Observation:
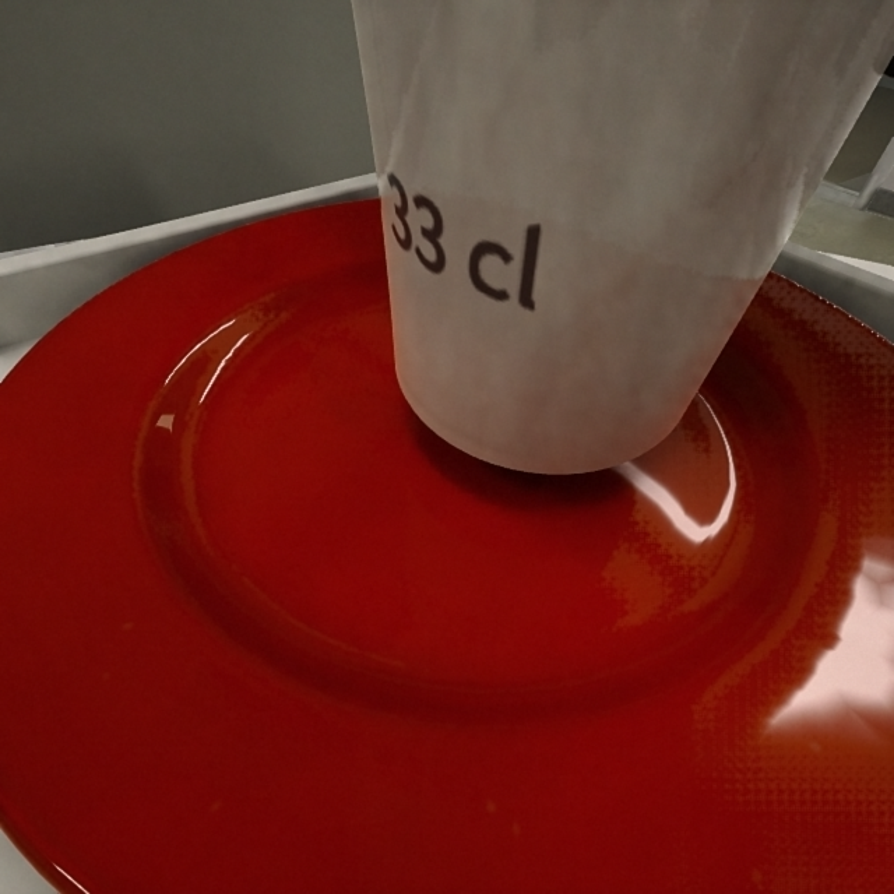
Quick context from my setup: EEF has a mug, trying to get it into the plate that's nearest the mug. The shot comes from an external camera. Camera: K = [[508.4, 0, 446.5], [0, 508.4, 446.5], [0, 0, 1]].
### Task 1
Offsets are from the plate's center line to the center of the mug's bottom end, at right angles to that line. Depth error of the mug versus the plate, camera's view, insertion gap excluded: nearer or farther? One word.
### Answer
nearer
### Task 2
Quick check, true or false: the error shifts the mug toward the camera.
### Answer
True
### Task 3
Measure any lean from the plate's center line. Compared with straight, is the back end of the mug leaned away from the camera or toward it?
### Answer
Toward the camera
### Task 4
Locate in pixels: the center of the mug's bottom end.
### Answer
(541,352)
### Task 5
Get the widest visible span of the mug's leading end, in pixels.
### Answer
298 px
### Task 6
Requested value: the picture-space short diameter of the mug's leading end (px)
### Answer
206 px
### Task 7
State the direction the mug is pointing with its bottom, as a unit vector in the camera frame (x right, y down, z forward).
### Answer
[0.01, 0.60, 0.80]
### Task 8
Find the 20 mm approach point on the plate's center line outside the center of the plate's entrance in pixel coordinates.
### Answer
(456,293)
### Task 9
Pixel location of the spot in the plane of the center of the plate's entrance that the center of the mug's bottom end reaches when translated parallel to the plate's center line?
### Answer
(537,371)
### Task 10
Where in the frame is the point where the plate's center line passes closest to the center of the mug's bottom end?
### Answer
(454,335)
